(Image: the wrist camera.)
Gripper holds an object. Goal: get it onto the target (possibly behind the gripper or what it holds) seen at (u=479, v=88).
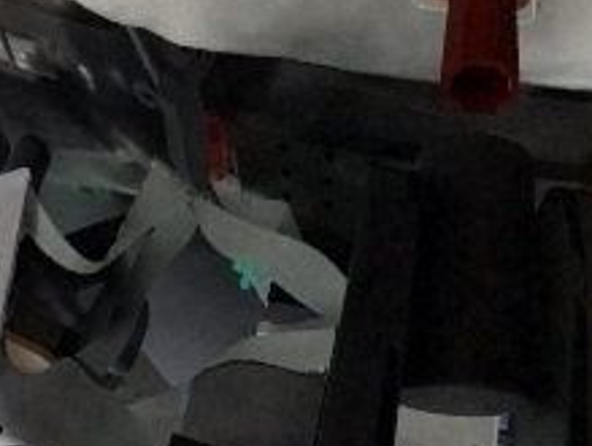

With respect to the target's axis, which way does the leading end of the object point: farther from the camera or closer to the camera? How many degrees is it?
Closer, 1°
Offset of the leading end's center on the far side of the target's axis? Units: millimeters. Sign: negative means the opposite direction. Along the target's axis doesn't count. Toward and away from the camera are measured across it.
4.4
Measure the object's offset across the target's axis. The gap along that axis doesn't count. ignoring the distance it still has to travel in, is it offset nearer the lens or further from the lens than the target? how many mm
further from the lens, 4.4 mm
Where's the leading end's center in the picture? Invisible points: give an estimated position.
[476, 167]
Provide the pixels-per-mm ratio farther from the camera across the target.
4.5
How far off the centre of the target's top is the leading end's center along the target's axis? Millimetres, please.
11.9 mm
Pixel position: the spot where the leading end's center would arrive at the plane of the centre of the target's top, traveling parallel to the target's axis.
[478, 107]
